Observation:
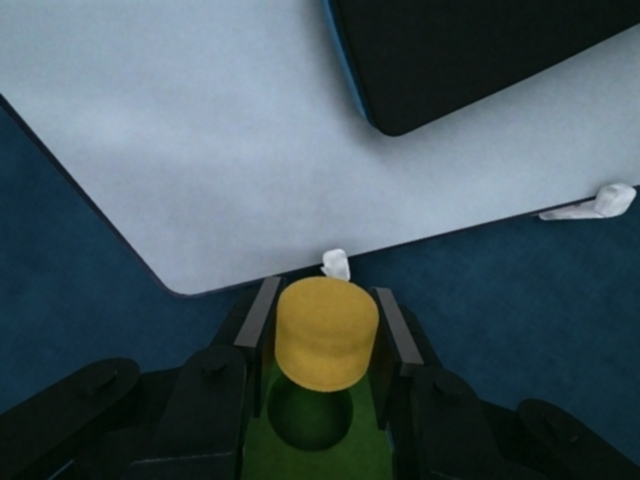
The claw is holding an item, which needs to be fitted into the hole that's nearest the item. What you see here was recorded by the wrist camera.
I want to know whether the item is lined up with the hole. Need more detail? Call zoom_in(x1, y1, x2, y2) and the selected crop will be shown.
zoom_in(190, 200, 470, 480)
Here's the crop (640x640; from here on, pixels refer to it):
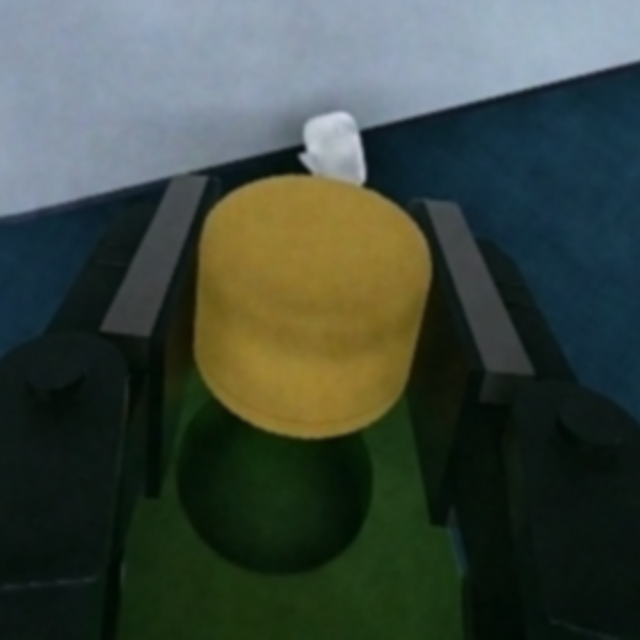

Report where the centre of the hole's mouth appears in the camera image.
[275, 462]

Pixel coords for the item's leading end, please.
[302, 339]

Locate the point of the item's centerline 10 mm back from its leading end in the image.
[310, 285]

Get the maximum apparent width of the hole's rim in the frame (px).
202

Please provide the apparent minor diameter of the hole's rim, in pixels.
191

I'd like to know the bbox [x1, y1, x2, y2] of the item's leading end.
[193, 265, 409, 439]

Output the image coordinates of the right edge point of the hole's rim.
[373, 485]

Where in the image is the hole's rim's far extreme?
[291, 380]

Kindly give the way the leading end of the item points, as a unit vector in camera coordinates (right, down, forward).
[-0.10, 0.90, 0.43]

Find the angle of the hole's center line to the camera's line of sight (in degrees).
34

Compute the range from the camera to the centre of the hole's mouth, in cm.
12.4 cm

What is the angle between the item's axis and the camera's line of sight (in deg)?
43

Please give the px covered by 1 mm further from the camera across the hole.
5.7

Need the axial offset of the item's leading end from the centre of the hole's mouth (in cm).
3.31

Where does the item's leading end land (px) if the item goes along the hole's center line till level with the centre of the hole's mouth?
[275, 483]

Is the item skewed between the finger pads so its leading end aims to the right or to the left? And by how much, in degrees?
0°

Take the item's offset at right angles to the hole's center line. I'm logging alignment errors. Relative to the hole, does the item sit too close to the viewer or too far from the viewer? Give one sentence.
It sits too close to the viewer.

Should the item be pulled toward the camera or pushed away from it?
pushed
